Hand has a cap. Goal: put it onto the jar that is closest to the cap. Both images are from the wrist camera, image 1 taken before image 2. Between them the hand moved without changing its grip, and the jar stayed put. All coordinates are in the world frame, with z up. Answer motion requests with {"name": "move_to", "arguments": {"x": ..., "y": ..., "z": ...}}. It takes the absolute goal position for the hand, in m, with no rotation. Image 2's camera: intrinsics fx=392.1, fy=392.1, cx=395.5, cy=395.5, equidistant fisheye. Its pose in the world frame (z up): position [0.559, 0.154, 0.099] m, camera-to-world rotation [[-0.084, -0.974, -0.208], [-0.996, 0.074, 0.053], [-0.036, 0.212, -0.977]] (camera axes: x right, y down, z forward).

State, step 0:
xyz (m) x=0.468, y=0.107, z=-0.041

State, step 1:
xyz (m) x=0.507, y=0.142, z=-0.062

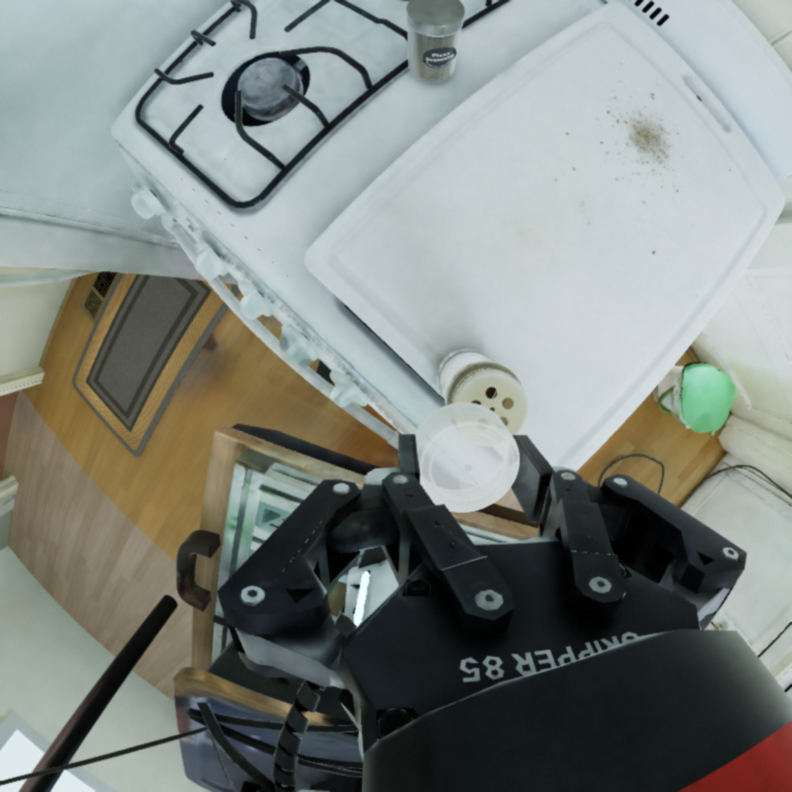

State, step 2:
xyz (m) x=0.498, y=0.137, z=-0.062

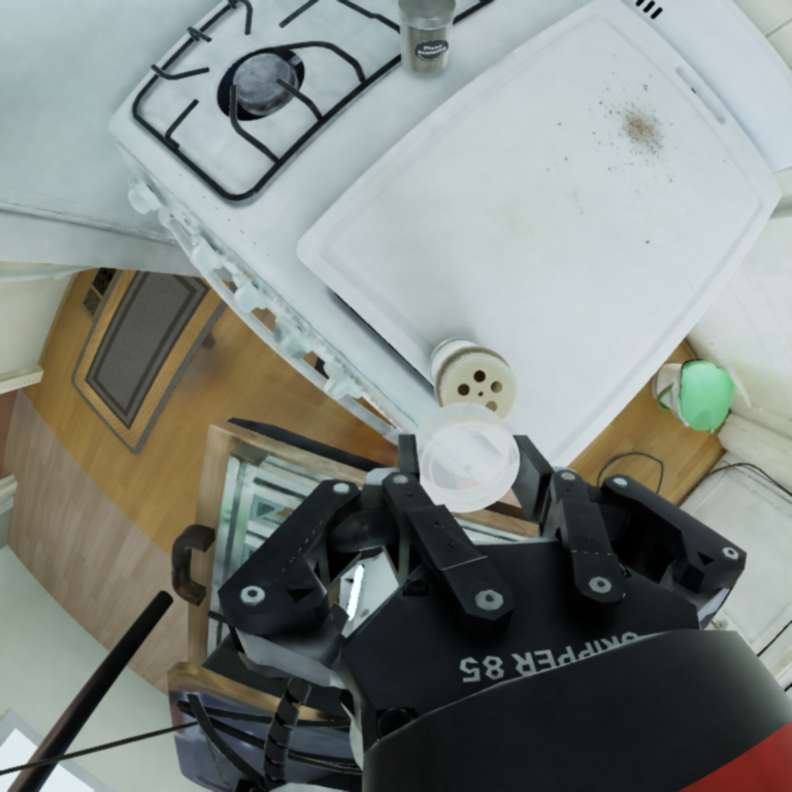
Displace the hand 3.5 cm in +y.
{"name": "move_to", "arguments": {"x": 0.498, "y": 0.172, "z": -0.062}}
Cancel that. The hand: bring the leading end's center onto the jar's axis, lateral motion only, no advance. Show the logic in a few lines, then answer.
Now at x=0.498, y=0.137, z=-0.062
Move by x=0.018, y=-0.014, z=0.000
x: 0.498 + 0.018 = 0.516
y: 0.137 - 0.014 = 0.123
z: -0.062 + 0.000 = -0.062
=> {"name": "move_to", "arguments": {"x": 0.516, "y": 0.123, "z": -0.062}}
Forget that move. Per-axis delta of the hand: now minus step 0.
x=0.030, y=0.030, z=-0.021
